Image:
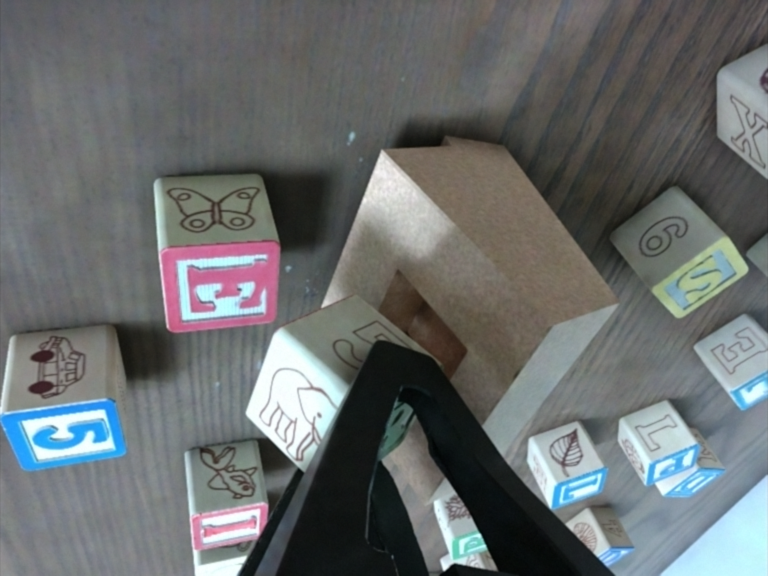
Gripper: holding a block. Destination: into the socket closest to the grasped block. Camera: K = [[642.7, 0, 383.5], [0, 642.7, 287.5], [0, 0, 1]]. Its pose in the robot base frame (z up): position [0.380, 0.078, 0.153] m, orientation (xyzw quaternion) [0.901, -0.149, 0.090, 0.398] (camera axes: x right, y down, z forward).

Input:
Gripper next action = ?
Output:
Tilt the block's tail end 9 degrees up in the image and 12 degrees away from the camera, pivoting on its leading end. Roll it 3 degrees clockwise, as seen from its tail end. Shift the block 3.0 mm up in the image. Then slide it straight in.

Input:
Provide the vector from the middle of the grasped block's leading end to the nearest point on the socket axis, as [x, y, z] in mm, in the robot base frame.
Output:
[0.4, 2.0, -2.3]

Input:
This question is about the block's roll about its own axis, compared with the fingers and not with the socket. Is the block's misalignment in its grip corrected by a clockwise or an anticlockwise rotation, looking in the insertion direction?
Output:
Clockwise

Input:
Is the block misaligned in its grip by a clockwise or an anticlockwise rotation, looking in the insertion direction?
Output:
Anticlockwise
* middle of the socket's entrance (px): (410, 347)
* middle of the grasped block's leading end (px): (380, 368)
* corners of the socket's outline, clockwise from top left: (397, 268), (468, 350), (422, 425), (362, 345)
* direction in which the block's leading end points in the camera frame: [0.58, -0.26, 0.77]
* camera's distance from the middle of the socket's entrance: 17.5 cm
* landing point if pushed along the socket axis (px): (412, 358)
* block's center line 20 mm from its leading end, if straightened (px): (316, 389)
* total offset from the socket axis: 3.1 mm
